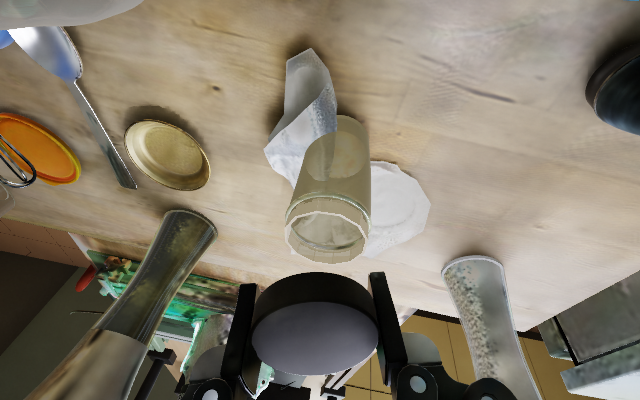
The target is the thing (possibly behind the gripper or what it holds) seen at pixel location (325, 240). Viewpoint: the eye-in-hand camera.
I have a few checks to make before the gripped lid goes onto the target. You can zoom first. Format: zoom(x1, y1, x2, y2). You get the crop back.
zoom(240, 190, 440, 390)
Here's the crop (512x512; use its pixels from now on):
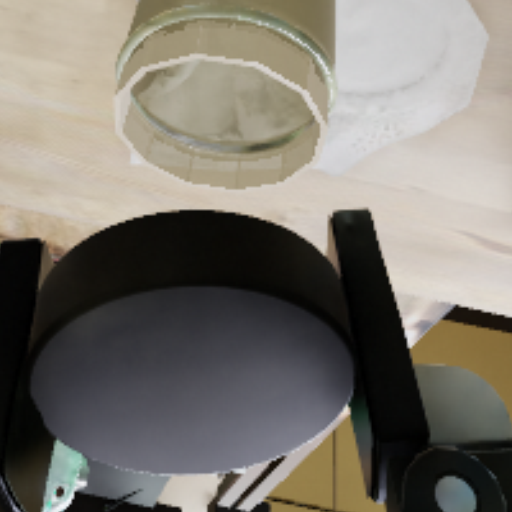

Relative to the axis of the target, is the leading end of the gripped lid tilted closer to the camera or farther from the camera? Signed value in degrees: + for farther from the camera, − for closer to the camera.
13.0

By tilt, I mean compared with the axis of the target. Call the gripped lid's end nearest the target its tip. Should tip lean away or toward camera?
toward

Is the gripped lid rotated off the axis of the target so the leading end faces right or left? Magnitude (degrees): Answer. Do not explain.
left, 8.5 degrees

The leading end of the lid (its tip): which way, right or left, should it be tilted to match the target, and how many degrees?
Right, 8.5°

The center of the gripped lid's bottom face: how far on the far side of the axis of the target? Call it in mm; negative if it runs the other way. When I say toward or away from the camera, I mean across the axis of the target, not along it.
0
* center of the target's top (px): [217, 130]
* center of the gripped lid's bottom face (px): [191, 315]
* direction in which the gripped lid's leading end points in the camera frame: [-0.03, -0.52, 0.85]
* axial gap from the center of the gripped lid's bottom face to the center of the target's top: 39 mm
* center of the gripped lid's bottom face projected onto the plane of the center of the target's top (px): [220, 129]
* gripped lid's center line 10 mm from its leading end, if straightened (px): [182, 377]
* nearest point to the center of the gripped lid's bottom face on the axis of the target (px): [188, 316]
